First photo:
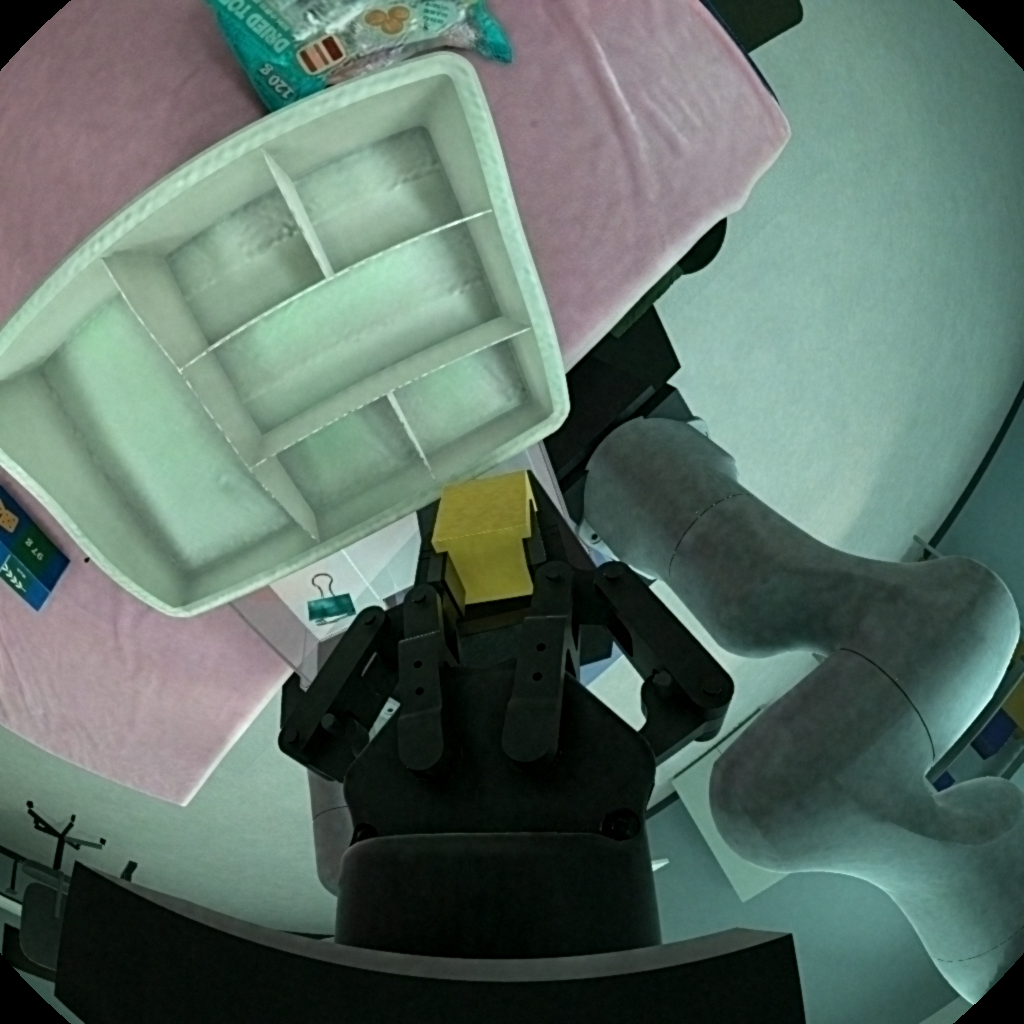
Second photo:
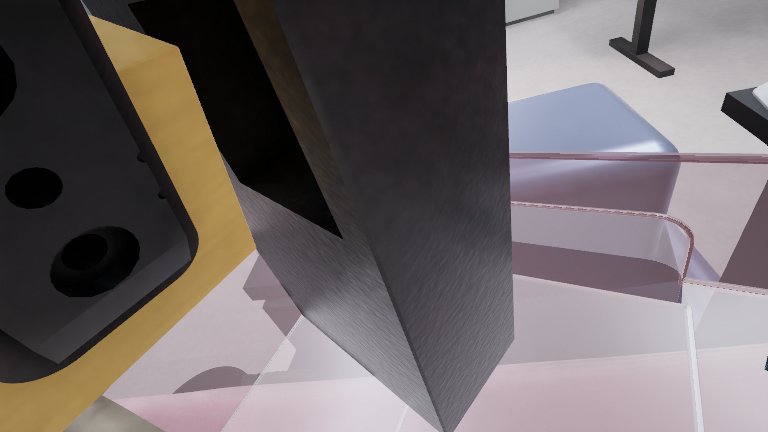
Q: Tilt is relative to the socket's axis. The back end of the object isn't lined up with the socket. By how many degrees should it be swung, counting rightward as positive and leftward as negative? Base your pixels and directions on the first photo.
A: +11°
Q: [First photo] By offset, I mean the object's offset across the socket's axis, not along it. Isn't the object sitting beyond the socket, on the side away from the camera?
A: No
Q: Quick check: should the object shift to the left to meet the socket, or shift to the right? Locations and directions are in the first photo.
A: It should shift to the left.
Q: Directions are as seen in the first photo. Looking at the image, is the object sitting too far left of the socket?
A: No
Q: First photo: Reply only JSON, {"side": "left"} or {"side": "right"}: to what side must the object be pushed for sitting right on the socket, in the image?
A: {"side": "left"}
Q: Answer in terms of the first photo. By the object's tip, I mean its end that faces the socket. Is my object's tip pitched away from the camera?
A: Yes.
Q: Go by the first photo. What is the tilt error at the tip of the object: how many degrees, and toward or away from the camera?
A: 4° away from the camera
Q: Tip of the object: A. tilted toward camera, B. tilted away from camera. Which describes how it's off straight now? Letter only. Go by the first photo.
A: B
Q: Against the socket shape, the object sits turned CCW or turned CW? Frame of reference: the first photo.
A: CW
